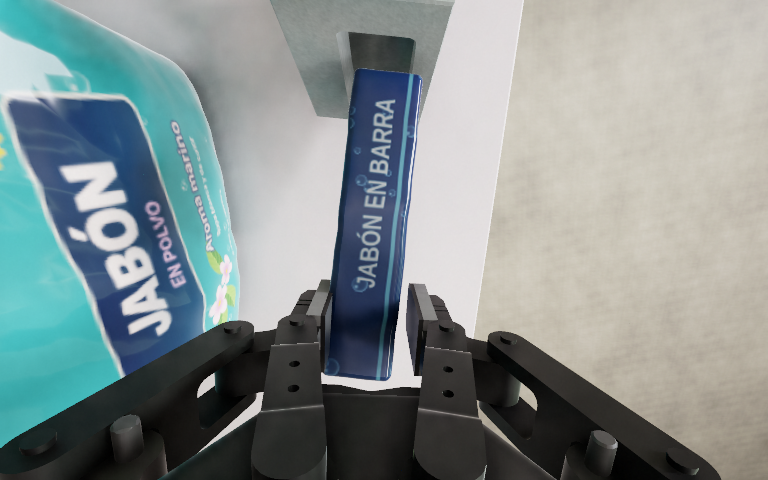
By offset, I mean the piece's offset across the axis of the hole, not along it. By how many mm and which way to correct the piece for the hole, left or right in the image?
5 mm left

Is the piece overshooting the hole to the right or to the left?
right

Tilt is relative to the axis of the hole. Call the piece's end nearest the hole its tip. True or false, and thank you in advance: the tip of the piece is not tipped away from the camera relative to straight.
True

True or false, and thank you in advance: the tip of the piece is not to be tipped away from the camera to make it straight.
False

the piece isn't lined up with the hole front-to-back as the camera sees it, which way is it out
back, away from the camera

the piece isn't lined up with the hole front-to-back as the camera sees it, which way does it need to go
forward, toward the camera

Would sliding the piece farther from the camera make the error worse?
Yes
